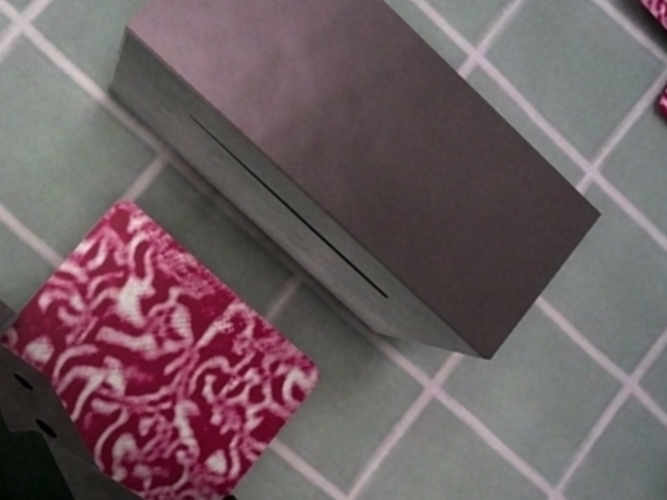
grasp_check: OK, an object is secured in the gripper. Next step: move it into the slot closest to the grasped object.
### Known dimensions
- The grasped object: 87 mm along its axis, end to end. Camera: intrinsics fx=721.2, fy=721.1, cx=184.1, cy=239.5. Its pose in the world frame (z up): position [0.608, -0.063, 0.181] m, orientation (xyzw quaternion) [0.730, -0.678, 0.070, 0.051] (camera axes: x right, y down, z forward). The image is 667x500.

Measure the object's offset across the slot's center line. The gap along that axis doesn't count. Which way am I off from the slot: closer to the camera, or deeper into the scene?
Closer to the camera.

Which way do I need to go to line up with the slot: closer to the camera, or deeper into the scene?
Deeper into the scene.

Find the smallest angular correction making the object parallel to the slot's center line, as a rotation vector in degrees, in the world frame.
[-1, -1, 0]

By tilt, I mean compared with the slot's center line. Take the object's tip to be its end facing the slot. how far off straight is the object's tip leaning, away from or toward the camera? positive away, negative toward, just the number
+2°

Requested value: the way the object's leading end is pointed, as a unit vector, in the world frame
[0.80, -0.60, -0.03]

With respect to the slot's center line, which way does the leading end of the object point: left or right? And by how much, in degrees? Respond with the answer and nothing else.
0 degrees

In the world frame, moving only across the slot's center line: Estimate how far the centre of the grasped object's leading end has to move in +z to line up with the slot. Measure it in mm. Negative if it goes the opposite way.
-2

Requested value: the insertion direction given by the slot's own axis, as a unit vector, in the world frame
[0.80, -0.60, 0.00]
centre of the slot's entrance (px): (290, 209)
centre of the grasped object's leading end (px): (226, 285)
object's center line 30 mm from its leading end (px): (131, 399)
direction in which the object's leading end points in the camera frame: [0.64, -0.75, 0.16]
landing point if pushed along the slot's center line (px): (291, 207)
